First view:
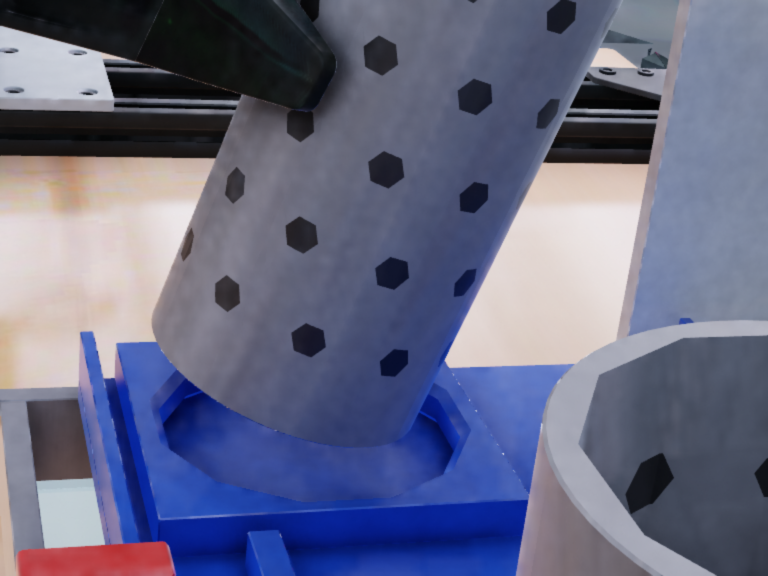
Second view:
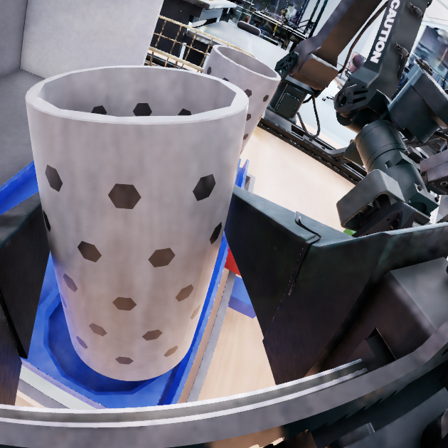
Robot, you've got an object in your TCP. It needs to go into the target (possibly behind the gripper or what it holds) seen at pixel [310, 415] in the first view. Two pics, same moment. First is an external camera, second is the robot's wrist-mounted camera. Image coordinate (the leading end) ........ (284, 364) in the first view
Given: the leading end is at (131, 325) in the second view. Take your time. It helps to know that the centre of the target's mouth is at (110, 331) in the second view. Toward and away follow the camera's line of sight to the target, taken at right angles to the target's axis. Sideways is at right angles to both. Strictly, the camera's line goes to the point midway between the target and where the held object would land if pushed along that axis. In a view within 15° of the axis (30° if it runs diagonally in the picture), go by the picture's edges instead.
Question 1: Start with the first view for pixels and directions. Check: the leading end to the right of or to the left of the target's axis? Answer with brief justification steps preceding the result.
Leading end at (284, 364), target at (310, 415)
Gap along the axis ≈ 13.5 mm
Pushed straight in, it lands at (279, 421)
Its miss has a component of 30.2 px left
Scale that way ≈ 4.76 px/mm
Offset = 30.2 / 4.76 = 6.3 mm
=> Left
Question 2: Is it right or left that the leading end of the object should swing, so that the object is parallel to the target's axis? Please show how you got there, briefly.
Leading end at (284, 364)
50 mm back along its center line: (381, 151)
If it were straight, that would be at (305, 134)
The difference has a component of 76.9 px right
At about 5.18 px/mm, that's 76.9 / 5.18 = 14.8 mm
Its top leans asin(14.8 / 50) = 17° that way, so its leading end points left
=> Right
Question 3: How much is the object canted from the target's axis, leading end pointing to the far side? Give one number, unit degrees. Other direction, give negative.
-1
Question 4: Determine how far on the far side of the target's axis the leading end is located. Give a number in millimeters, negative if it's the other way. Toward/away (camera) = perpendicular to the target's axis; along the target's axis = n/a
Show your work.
The first view: leading end at (284, 364), target at (310, 415)
The second view: leading end at (131, 325), target at (110, 331)
Let g be the gap along the axis, d the offset away from the first view's camera, and s the offset to the right in the first view
s ≈ -6.3 mm
In the first view it looks 9.8 mm out along the axis: 0.87 g + 0.49 d + 0.01 s = 9.8
In the second view it looks 7.5 mm out along the axis: 0.41 g - 0.89 d + 0.21 s = 7.5
Solving: g = 13.4 mm, d = -3.7 mm
=> -3.7
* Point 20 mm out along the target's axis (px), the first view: (319, 330)
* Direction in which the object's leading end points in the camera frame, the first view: [-0.40, 0.84, 0.36]
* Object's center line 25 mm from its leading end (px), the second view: (132, 292)
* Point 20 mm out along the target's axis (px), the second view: (119, 316)
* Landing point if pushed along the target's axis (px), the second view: (124, 335)
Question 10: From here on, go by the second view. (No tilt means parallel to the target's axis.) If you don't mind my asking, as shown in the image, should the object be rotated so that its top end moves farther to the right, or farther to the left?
Its top end should move 17° farther to the right.
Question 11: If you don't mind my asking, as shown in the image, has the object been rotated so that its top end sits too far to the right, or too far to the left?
Its top end sits 17° too far to the left.
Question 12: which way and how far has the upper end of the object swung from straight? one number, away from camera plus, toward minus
+2°
